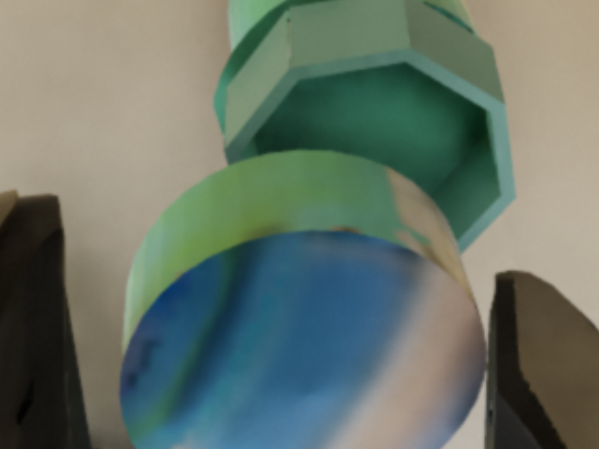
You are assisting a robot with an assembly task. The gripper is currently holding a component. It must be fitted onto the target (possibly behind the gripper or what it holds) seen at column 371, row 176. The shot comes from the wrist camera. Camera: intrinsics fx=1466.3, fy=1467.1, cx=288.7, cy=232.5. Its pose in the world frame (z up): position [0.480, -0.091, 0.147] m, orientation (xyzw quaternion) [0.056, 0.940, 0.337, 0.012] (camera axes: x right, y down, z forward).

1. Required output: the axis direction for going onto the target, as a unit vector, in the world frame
[0.00, 0.00, -1.00]

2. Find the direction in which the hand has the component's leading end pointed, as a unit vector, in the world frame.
[0.01, 0.10, -1.00]

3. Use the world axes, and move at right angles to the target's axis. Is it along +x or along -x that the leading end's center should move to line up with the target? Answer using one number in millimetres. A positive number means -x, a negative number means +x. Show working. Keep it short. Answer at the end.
Move right ≈ 8.1 mm, along [-1.00, 0.05, 0.00]
Move to the far side ≈ -6.7 mm, along [0.05, 1.00, 0.00]
x: 8.1 × -1.0 + -6.7 × 0.05 = -8.4 mm
Answer: 8.4

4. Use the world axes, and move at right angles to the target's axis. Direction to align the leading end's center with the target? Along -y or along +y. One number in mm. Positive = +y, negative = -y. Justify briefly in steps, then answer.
Move right ≈ 8.1 mm, along [-1.00, 0.05, 0.00]
Move to the far side ≈ -6.7 mm, along [0.05, 1.00, 0.00]
y: 8.1 × 0.05 + -6.7 × 1.0 = -6.3 mm
Answer: -6.3

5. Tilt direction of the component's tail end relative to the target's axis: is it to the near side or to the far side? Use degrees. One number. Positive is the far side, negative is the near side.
-6

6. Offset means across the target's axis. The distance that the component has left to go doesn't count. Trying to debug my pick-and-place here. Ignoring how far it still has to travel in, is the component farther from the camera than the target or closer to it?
Farther

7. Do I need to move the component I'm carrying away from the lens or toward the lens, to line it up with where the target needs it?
I need to move it toward the lens.
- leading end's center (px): (291, 296)
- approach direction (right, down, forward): [-0.02, -0.63, 0.77]
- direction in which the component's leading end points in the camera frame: [-0.02, -0.56, 0.83]
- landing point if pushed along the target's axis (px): (290, 236)
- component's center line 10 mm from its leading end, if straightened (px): (293, 373)
